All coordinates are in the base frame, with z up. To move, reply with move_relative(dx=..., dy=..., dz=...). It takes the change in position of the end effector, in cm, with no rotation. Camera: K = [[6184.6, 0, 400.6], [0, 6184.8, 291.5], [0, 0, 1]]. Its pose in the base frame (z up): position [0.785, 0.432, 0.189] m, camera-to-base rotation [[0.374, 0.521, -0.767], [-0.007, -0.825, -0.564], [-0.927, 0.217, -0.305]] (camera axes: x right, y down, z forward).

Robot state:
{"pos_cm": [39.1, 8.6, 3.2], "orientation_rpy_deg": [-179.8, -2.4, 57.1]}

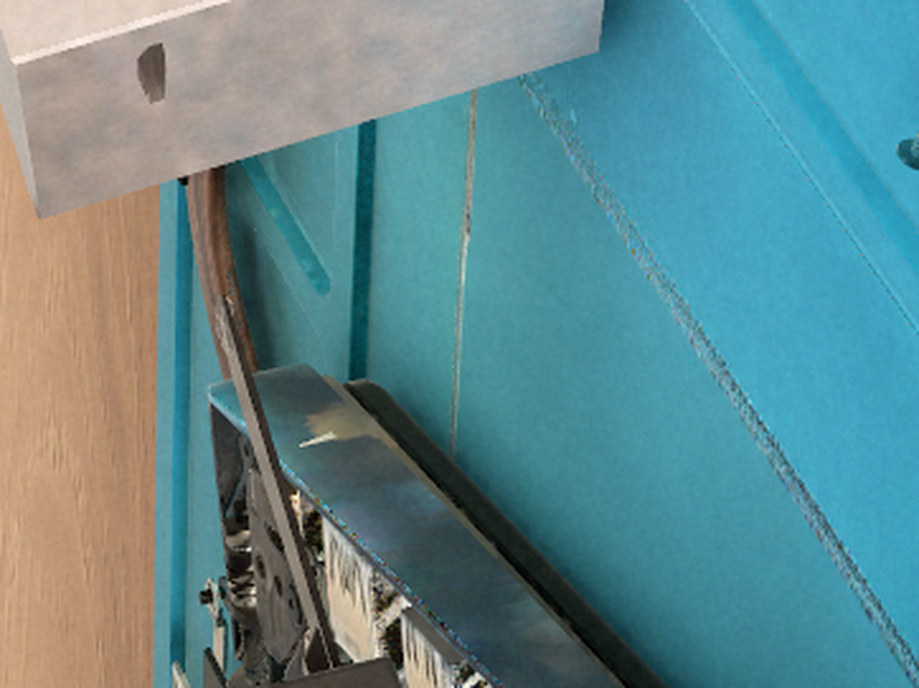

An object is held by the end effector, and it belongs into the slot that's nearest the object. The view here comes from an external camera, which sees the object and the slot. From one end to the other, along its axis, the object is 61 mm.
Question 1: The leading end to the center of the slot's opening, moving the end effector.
move_relative(dx=-2.1, dy=1.4, dz=-0.1)
